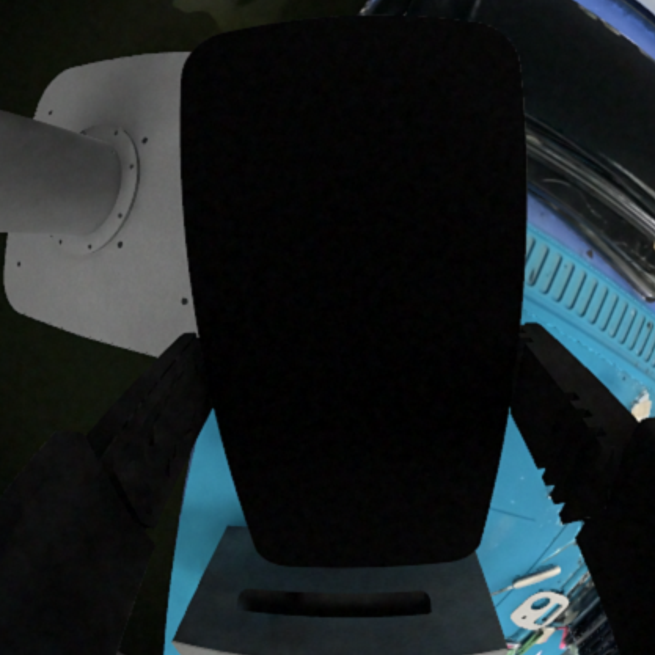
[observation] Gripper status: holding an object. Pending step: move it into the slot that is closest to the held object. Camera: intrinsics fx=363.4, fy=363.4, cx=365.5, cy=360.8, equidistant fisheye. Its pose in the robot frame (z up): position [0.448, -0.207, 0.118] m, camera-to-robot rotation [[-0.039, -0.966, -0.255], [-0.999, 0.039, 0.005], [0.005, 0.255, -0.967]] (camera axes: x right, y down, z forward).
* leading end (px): (368, 561)
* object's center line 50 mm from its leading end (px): (361, 409)
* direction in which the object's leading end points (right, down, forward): [0.03, 0.93, 0.37]
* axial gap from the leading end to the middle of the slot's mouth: 26.1 mm
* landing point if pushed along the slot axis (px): (371, 612)
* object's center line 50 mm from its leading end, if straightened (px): (360, 397)
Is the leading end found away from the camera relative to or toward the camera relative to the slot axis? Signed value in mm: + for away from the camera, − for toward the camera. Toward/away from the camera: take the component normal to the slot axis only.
-5.0
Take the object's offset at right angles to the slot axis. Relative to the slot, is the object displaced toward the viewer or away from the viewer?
Toward the viewer
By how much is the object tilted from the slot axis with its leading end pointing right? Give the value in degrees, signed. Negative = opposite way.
+0.4
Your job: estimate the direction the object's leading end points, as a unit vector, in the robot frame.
[-0.99, 0.01, -0.12]
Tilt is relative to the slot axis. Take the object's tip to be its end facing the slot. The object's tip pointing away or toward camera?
away
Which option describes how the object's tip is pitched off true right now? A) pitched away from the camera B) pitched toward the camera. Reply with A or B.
A
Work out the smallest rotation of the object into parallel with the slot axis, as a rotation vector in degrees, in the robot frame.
[0, 7, 0]
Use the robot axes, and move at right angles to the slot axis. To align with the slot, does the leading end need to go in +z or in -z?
-z
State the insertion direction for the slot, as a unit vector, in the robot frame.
[-1.00, 0.00, 0.00]
